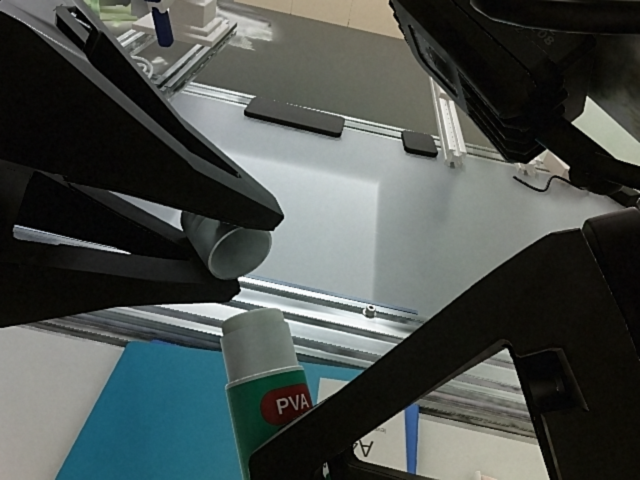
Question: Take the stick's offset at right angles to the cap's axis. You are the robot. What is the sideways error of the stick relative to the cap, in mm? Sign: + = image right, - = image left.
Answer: -7.2 mm
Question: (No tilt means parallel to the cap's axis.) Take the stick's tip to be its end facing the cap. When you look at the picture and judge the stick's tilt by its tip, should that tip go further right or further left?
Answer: The tip should go further left.
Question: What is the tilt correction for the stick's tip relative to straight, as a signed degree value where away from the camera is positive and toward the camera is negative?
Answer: +21°
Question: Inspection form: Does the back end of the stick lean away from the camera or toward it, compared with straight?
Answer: The back end leans 21° away from the camera.
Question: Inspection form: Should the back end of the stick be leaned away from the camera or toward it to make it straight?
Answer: The back end should be leaned 21° toward the camera.
